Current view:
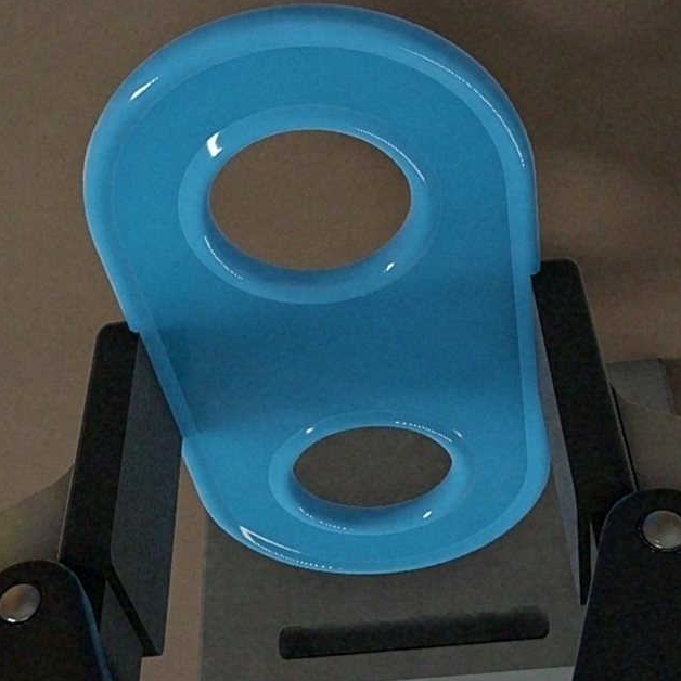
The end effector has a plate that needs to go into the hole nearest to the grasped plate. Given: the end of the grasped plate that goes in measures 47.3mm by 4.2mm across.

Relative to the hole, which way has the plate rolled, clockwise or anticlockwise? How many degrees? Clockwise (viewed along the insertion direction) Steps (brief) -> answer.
Across its leading end, its midline runs from (344,569) to (447,557)
Matched to the hole, that would run from (344,568) to (447,558)
So it's rolled about 1° anticlockwise
Final answer: anticlockwise, 1°
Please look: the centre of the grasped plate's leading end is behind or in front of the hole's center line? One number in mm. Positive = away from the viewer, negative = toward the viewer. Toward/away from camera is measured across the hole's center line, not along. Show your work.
Leading end at (395,563), hole at (412,632)
Gap along the axis ≈ 30.0 mm
Pushed straight in, it lands at (414,633)
Its miss has a component of 1.7 px toward the viewer
Scale that way ≈ 5.34 px/mm
Offset = 1.7 / 5.34 = 0.3 mm
Final answer: -0.3
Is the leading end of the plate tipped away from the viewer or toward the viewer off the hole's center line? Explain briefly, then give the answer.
Leading end at (395,563)
50 mm back along its center line: (346,362)
If it were straight, that would be at (351,400)
The difference has a component of 39.7 px away from the viewer
At about 6.38 px/mm, that's 39.7 / 6.38 = 6.2 mm
Its rear end leans asin(6.2 / 50) = 7° that way, so its leading end points toward the viewer
Final answer: toward
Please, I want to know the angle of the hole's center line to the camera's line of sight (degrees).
22°
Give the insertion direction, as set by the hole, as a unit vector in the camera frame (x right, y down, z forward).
[0.15, 0.61, 0.78]
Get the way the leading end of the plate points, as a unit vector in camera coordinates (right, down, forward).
[0.16, 0.70, 0.70]
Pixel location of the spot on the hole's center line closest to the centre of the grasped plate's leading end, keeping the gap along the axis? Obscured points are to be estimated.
(393,562)
